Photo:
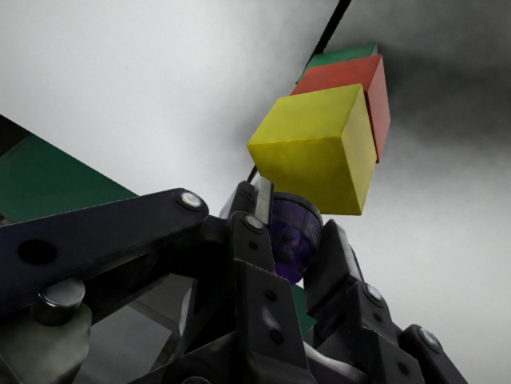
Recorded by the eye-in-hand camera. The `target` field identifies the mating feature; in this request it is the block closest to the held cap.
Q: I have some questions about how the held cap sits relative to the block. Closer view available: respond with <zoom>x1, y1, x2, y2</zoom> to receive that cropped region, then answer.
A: <zoom>170, 60, 430, 320</zoom>
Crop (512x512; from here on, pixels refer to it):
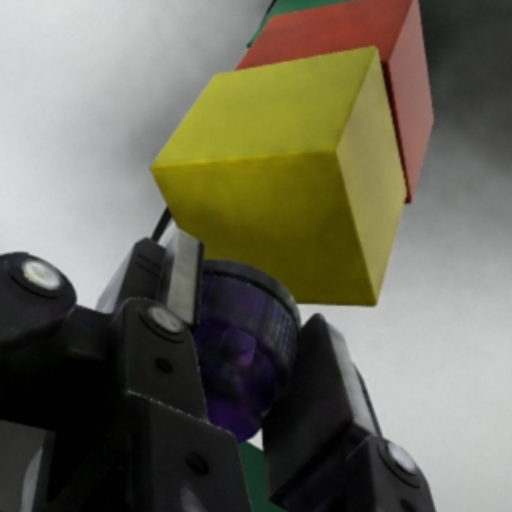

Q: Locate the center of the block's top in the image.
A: (262, 238)

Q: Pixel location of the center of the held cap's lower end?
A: (228, 312)

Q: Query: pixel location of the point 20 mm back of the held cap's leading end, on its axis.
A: (208, 383)

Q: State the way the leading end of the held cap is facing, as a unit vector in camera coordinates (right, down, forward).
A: [0.27, -0.65, 0.71]

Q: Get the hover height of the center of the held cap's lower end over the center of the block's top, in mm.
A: 30.7 mm

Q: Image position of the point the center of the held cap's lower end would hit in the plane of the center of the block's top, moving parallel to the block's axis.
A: (269, 223)

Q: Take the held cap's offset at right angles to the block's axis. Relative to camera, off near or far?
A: Near

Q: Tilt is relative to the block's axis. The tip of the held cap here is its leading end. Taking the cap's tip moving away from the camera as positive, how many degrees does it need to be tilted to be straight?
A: -7°
